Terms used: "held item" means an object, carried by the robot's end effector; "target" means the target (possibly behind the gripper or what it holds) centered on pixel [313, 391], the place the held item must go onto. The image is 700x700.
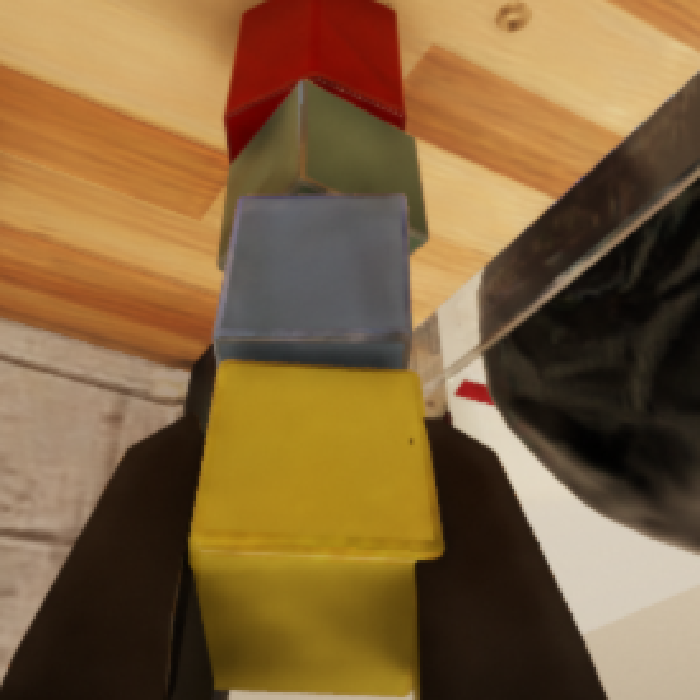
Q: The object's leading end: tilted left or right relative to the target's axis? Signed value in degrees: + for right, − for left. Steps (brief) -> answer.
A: Leading end at x=312, y=432
20 mm back along its center line: x=312, y=556
If it were straight, that would be at x=312, y=575
The difference has a component of 0.1 px left
At about 7.65 px/mm, that's 0.1 / 7.65 = 0.0 mm
Its tail end leans asin(0.0 / 20) = 0° that way
So: 0
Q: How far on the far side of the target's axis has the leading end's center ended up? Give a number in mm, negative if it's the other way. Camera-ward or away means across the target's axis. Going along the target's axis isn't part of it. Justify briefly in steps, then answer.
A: Leading end at x=312, y=432, target at x=313, y=391
Gap along the axis ≈ 5.6 mm
Pushed straight on, it lands at x=312, y=398
Its miss has a component of 6.9 px farther from the camera
Scale that way ≈ 3.4 px/mm
Offset = 6.9 / 3.4 = 2.0 mm
So: 2.0
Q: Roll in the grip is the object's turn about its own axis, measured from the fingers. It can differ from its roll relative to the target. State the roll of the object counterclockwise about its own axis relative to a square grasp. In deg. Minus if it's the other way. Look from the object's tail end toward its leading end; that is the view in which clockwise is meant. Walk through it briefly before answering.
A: Across its leading end, its midline runs from x=216, y=427 to x=407, y=437
Square in the fingers, that would run from x=216, y=436 to x=407, y=428
So it's rolled about 8° clockwise
So: -8
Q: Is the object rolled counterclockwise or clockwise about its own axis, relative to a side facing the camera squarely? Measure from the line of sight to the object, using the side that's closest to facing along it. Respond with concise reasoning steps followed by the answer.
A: Across its leading end, its midline runs from x=216, y=427 to x=407, y=437
Square to the camera, that would run from x=216, y=433 to x=407, y=432
So it's rolled about 5° clockwise
So: Clockwise
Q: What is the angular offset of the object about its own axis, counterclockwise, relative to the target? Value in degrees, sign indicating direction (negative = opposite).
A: -5
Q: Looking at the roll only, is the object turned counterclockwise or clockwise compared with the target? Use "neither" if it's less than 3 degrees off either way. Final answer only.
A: Clockwise
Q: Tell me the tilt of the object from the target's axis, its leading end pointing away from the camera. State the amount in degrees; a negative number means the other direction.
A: 14
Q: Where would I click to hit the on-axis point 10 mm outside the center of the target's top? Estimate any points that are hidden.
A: x=314, y=454
